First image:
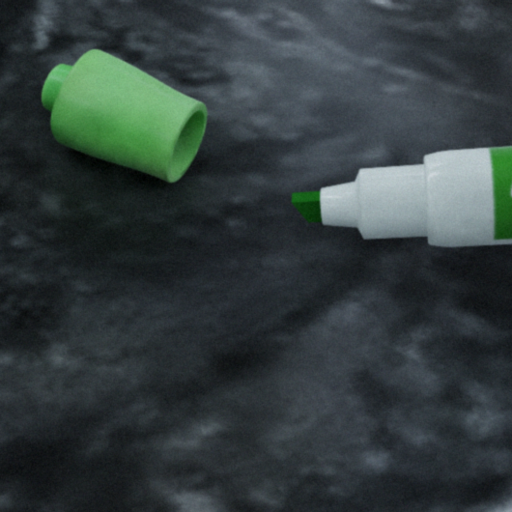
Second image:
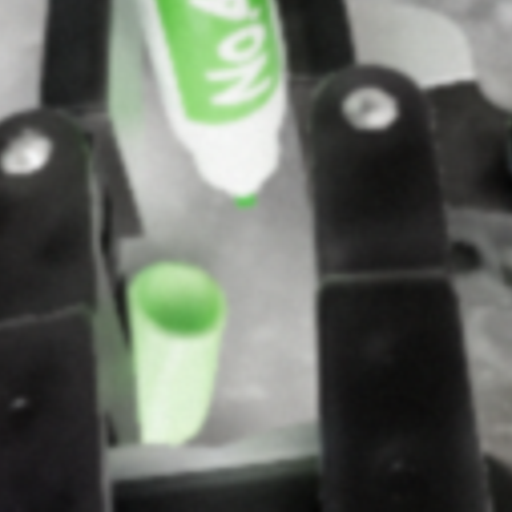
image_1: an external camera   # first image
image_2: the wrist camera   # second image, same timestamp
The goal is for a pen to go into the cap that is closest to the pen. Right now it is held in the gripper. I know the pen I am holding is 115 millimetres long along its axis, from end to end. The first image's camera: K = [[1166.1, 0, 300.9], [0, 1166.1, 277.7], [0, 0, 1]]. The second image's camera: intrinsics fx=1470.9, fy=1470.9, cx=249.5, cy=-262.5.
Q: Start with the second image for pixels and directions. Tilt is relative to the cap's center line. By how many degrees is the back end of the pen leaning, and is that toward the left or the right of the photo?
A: 14.2°, toward the left.

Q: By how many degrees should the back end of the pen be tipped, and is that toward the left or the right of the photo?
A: 14.2°, toward the right.

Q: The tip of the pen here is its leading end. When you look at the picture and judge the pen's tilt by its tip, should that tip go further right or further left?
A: The tip should go further left.

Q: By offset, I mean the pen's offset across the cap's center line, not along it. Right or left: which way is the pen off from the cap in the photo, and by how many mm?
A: Right, 5 mm

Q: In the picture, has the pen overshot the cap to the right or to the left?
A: It has overshot to the right.

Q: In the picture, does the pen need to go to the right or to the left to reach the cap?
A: It needs to go to the left.

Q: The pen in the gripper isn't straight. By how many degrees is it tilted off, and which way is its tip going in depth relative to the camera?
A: 23.1°, tip away from the camera

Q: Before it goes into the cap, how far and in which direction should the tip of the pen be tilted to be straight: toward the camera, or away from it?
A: 23.1° toward the camera

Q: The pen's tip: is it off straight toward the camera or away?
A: Away, by 23.1°.
